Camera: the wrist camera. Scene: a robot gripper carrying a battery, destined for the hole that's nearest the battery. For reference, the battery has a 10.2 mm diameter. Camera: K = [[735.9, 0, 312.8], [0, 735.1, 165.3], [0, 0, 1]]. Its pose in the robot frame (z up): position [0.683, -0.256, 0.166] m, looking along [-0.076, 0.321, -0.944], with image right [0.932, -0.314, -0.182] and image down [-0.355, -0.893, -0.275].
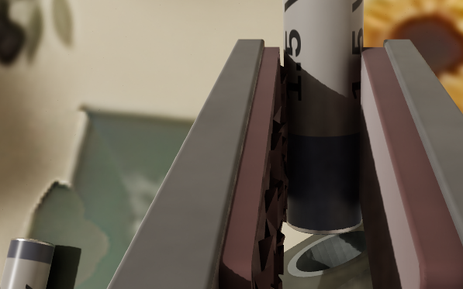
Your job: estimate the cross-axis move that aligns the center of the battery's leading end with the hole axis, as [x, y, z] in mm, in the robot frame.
[0.2, 0.2, -0.3]
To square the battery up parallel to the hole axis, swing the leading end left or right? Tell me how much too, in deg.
right, 21°
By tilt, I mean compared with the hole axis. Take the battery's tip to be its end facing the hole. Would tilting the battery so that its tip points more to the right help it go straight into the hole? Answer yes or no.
yes
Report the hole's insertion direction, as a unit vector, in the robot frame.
[0.00, -0.84, -0.54]
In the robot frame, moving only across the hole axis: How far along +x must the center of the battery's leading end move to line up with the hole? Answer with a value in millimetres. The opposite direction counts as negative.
+0.2
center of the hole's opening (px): (334, 250)
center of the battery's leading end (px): (324, 231)
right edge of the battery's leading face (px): (361, 229)
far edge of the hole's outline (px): (328, 238)
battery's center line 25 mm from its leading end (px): (323, 45)
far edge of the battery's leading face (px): (319, 219)
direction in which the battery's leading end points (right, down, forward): [0.01, 0.97, 0.24]
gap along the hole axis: 3.2 mm
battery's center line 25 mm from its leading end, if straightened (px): (253, 59)
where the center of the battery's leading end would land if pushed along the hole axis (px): (332, 252)
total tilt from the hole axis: 21°
